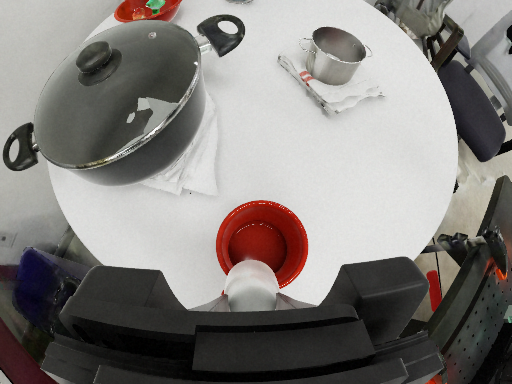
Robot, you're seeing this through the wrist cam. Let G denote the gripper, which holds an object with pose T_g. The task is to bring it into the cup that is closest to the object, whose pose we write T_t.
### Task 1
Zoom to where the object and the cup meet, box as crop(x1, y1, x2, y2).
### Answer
crop(160, 94, 450, 384)
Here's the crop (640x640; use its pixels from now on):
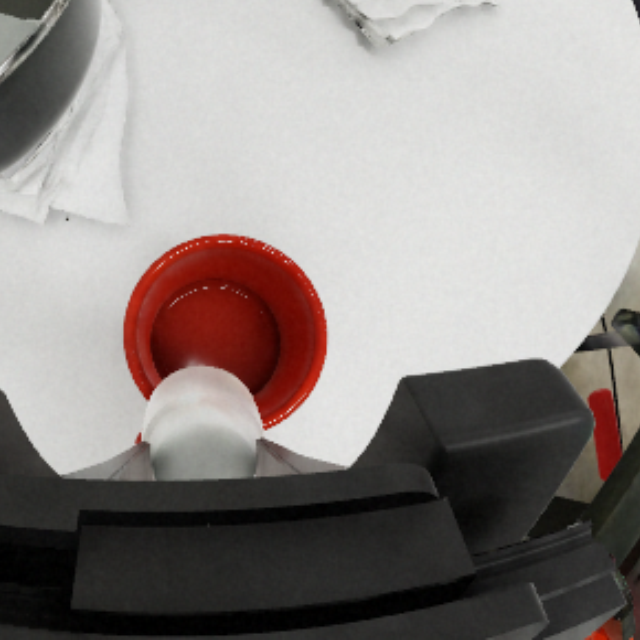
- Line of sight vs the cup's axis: 6.5°
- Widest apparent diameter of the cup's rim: 187 px
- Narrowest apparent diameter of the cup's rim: 182 px
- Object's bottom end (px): [201, 418]
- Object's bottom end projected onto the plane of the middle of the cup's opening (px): [200, 416]
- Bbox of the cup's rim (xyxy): [134, 243, 319, 427]
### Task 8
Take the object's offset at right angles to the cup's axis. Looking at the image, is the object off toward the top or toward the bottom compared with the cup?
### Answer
It's off toward the bottom of the image.
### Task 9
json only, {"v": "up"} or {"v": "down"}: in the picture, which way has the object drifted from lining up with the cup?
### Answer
{"v": "down"}
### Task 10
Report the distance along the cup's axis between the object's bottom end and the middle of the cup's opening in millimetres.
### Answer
Hard to tell when looking along the axis: about 0 to 25 mm. A look from the side would settle it.
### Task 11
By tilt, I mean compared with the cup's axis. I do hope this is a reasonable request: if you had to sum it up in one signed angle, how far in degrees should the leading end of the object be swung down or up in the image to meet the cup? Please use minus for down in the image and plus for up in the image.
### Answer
-12.1°
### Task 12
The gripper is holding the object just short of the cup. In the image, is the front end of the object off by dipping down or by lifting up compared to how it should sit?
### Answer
up
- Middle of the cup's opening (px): [228, 334]
